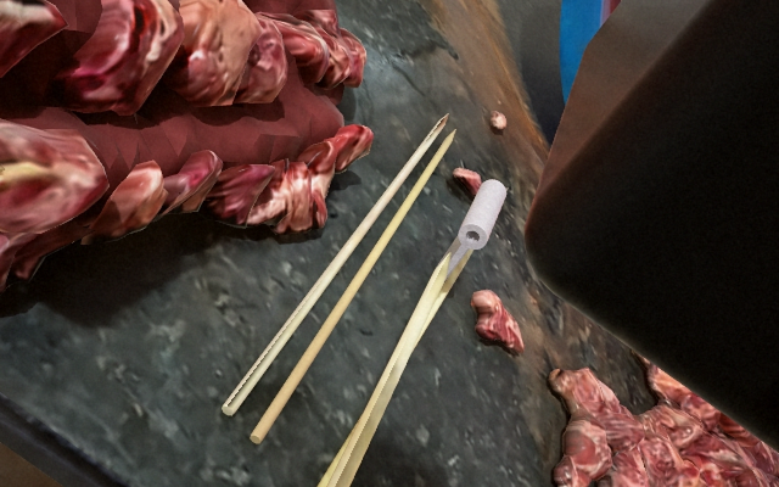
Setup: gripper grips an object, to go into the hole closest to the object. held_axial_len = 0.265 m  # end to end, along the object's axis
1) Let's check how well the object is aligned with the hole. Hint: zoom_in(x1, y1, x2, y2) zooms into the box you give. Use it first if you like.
zoom_in(380, 180, 520, 320)
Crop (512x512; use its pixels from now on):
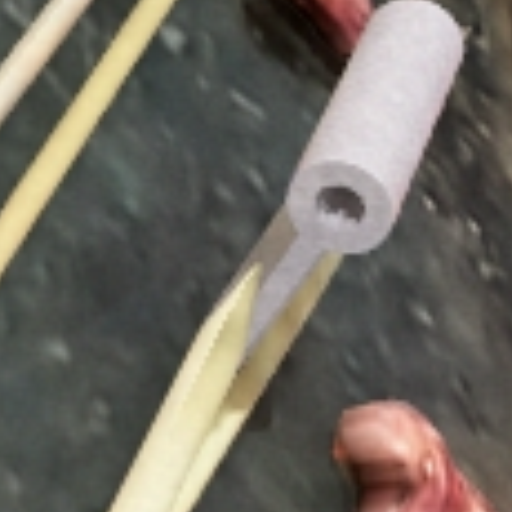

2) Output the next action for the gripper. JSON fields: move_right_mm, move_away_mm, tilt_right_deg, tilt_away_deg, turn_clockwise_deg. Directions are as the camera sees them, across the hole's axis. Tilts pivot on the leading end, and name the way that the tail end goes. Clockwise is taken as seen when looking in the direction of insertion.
{"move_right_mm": 5.1, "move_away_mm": 1.9, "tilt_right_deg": 0, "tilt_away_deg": 4, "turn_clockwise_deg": 0}

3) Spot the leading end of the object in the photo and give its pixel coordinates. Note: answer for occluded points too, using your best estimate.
(258, 265)

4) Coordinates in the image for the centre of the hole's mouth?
(339, 208)

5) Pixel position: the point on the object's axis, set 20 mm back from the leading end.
(209, 367)

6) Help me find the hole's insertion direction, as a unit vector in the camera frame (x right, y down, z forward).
[0.32, -0.52, 0.79]

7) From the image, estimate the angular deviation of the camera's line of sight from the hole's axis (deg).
34.3

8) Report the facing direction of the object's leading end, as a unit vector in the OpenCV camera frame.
[0.30, -0.47, 0.83]

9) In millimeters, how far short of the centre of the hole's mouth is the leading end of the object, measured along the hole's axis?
18 mm

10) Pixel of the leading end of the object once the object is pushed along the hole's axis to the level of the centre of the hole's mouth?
(302, 174)

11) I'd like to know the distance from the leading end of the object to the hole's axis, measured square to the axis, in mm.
5
